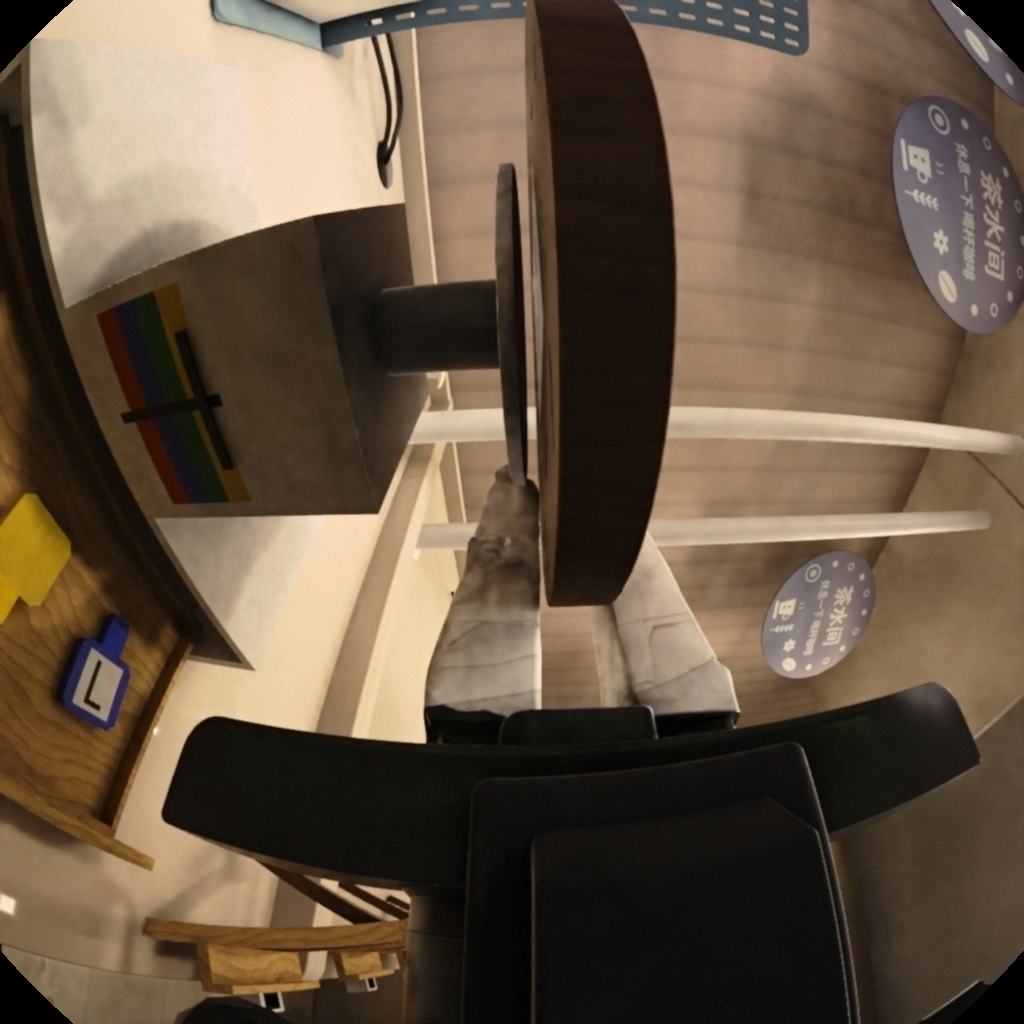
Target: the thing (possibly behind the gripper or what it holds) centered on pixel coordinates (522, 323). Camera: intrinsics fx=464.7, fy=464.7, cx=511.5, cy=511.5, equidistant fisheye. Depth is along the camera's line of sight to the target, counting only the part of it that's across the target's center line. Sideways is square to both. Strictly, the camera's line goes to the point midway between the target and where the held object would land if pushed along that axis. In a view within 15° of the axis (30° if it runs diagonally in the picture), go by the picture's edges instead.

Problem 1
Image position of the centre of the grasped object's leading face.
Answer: (536,298)
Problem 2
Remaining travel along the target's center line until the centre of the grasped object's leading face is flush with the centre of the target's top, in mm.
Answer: 3.6 mm
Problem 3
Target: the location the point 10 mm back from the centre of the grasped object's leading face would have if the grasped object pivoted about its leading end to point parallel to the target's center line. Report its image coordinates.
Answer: (580,298)
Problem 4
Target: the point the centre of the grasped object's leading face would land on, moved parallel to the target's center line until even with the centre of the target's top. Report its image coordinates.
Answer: (521,299)
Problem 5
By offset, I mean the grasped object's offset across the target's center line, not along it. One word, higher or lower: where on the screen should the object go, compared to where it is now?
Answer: lower
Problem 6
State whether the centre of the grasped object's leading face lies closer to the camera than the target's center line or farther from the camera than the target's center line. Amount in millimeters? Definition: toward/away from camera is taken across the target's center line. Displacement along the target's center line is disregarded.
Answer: Hard to tell from this view: somewhere between 19.0 mm closer and 9.0 mm farther. A closer look or another angle would help.
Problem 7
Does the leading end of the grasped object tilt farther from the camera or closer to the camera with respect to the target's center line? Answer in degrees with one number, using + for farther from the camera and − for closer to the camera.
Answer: -1
